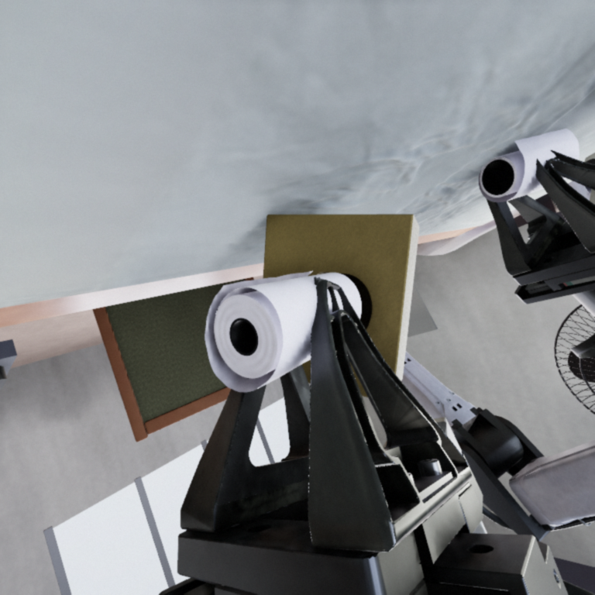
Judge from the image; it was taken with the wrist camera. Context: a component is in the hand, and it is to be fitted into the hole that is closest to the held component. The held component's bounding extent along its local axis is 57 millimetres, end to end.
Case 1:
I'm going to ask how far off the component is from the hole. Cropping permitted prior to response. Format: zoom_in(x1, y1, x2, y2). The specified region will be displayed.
zoom_in(170, 190, 410, 430)
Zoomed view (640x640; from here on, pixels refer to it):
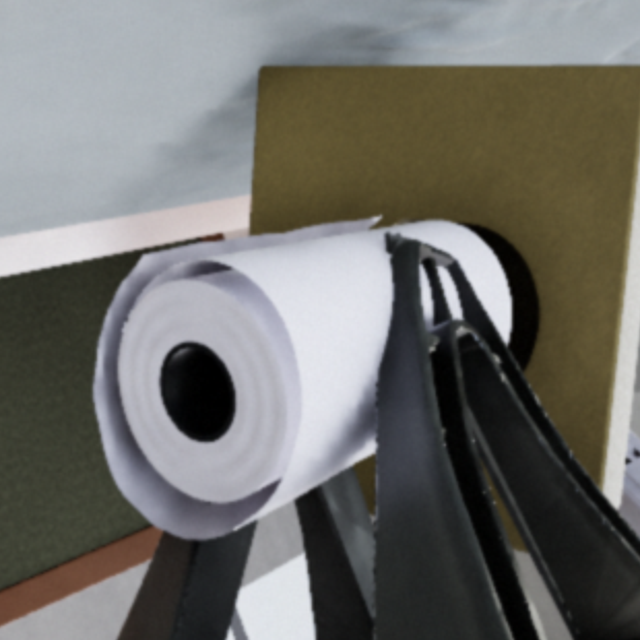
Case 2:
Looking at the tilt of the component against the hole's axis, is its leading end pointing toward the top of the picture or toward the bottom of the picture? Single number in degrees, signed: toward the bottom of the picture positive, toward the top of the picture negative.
-1
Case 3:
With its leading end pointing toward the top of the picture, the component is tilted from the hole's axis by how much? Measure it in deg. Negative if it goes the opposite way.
+1
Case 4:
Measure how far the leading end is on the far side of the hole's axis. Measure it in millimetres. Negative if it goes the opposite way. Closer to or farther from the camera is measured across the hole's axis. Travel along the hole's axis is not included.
+0.4
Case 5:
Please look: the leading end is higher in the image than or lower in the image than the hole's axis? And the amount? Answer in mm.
higher, 2.1 mm
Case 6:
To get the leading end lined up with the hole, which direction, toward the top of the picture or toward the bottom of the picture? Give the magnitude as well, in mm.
down, 2.1 mm
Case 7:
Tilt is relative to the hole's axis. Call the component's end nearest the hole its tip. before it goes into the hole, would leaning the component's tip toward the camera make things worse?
yes
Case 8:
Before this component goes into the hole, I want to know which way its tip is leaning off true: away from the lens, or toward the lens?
Toward the lens
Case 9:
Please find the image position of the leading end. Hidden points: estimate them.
[415, 319]
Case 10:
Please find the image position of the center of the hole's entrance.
[433, 326]
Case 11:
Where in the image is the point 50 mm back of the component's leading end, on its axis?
[223, 387]
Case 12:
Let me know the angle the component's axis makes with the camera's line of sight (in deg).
31°
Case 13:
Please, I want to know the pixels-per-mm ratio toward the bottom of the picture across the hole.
5.5
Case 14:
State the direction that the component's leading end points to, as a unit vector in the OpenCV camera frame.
[0.55, -0.14, 0.82]
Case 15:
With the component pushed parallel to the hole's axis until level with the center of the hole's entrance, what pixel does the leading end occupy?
[428, 315]
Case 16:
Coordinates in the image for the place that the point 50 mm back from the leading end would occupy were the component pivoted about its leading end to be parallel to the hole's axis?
[273, 361]
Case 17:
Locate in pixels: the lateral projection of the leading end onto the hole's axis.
[420, 330]
